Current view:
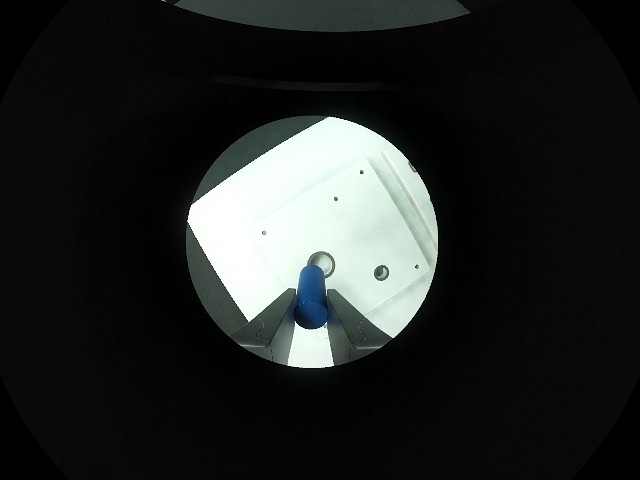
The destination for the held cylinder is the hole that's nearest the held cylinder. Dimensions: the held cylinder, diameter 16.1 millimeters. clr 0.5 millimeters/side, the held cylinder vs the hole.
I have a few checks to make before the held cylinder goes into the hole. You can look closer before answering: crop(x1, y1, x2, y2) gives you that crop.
crop(260, 230, 370, 340)
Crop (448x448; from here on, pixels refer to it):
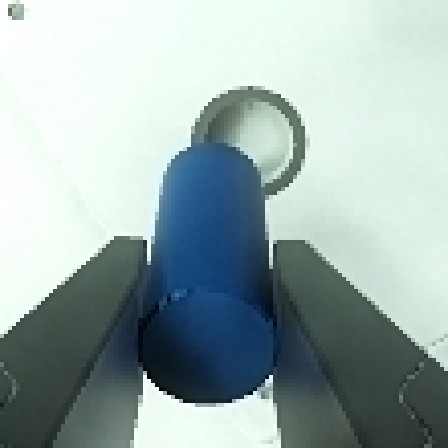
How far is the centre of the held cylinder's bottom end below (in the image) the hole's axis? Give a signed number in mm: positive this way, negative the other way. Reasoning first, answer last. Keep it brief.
Leading end at [211, 188], hole at [249, 144]
Gap along the axis ≈ 31.9 mm
Pushed straight in, it lands at [213, 156]
Its miss has a component of 12.0 px toward the bottom of the picture
Scale that way ≈ 5.17 px/mm
Offset = 12.0 / 5.17 = 2.3 mm
=> 2.3
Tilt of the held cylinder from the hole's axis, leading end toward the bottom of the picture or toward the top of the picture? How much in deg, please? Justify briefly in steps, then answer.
Leading end at [211, 188]
30 mm back along its center line: [209, 274]
If it were straight, that would be at [209, 232]
The difference has a component of 43.0 px toward the bottom of the picture
At about 7.42 px/mm, that's 43.0 / 7.42 = 5.8 mm
Its tail end leans asin(5.8 / 30) = 11° that way, so its leading end points toward the top of the picture
=> up, 11 degrees
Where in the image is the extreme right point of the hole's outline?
[294, 144]
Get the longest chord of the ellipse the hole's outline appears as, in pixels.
90 px
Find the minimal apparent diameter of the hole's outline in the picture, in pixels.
88 px
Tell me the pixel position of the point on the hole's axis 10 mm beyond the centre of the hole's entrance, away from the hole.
[250, 152]
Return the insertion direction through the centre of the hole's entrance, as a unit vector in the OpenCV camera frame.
[-0.02, -0.04, 1.00]
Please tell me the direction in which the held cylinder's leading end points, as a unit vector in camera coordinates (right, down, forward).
[-0.02, -0.23, 0.97]
